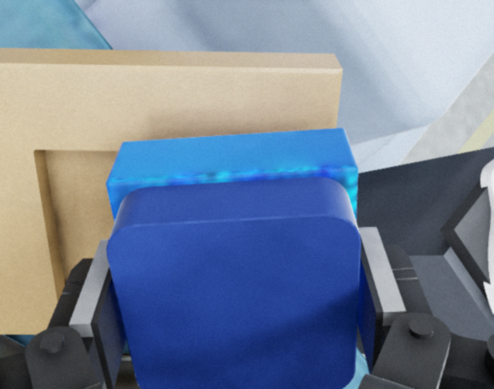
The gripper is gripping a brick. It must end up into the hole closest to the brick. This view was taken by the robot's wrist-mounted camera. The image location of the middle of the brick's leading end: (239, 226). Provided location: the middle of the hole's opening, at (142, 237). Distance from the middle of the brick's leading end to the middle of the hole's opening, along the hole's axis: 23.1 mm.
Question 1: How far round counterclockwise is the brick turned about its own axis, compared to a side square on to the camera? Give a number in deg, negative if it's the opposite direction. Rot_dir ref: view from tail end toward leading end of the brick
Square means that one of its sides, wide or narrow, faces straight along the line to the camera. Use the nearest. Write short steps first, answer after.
Across its leading end, its midline runs from (138, 231) to (342, 220)
Square to the camera, that would run from (138, 225) to (342, 227)
So it's rolled about 5° counterclockwise
=> 5

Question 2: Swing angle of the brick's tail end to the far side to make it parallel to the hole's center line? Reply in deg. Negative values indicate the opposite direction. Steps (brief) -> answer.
If it were straight, the brick would be seen about 32° from end-on
It's seen about 34° from end-on
Its tail end leans 34 - 32 = 2° to the far side, so its leading end points to the near side
=> -2

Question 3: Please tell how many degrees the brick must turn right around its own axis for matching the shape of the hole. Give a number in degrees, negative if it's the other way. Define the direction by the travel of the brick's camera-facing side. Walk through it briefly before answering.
Across its leading end, its midline runs from (138, 231) to (342, 220)
Matched to the hole, that would run from (137, 223) to (342, 228)
So it's rolled about 6° left
=> 6

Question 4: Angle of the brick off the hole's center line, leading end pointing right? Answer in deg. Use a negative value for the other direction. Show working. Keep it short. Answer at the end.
Leading end at (239, 226)
30 mm back along its center line: (239, 289)
If it were straight, that would be at (241, 286)
The difference has a component of 1.8 px left
At about 3.74 px/mm, that's 1.8 / 3.74 = 0.5 mm
Its tail end leans asin(0.5 / 30) = 1° that way, so its leading end points right
=> 1

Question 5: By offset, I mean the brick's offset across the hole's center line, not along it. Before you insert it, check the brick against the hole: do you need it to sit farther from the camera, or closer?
Farther
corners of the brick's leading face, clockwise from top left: (121, 140), (344, 126), (340, 298), (153, 308)
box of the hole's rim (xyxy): [32, 149, 240, 312]
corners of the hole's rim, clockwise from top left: (32, 149), (240, 152), (235, 312), (58, 310)
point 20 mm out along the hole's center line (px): (134, 271)
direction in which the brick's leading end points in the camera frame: [0.01, -0.52, 0.86]
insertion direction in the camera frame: [-0.01, -0.49, 0.87]
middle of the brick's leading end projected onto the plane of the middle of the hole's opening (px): (238, 190)
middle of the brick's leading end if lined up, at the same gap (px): (133, 276)
